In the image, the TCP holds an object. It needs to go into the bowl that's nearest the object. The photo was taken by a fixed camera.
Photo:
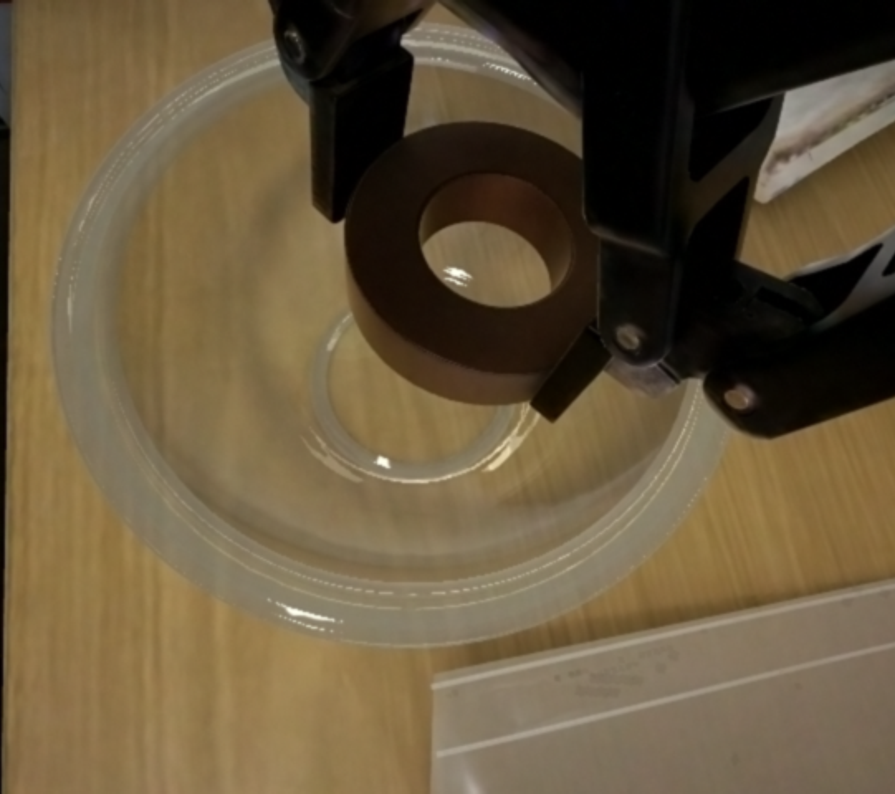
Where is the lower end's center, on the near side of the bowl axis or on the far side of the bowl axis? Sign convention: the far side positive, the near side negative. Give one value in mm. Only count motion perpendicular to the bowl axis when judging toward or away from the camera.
-3.2
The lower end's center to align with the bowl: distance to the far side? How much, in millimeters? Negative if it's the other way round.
3.2
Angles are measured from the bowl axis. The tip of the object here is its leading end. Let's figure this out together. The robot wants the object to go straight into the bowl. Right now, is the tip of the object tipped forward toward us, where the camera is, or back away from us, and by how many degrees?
Forward toward us, 3.4 degrees.
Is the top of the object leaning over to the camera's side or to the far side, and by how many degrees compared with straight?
To the far side, 3.4 degrees.
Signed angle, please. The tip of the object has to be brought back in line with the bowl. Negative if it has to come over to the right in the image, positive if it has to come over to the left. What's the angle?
-2.9°
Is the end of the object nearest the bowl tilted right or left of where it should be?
left
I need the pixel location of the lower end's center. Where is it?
(482, 281)
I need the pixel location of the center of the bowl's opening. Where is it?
(422, 279)
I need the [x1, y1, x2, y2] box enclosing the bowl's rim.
[95, 43, 712, 599]
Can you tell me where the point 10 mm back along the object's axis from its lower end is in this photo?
(490, 259)
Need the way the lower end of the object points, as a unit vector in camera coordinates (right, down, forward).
[-0.19, 0.36, 0.91]
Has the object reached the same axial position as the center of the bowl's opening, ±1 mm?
No
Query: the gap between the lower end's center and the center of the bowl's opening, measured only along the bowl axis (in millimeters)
10.0 mm
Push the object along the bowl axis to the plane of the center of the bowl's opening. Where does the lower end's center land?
(477, 300)
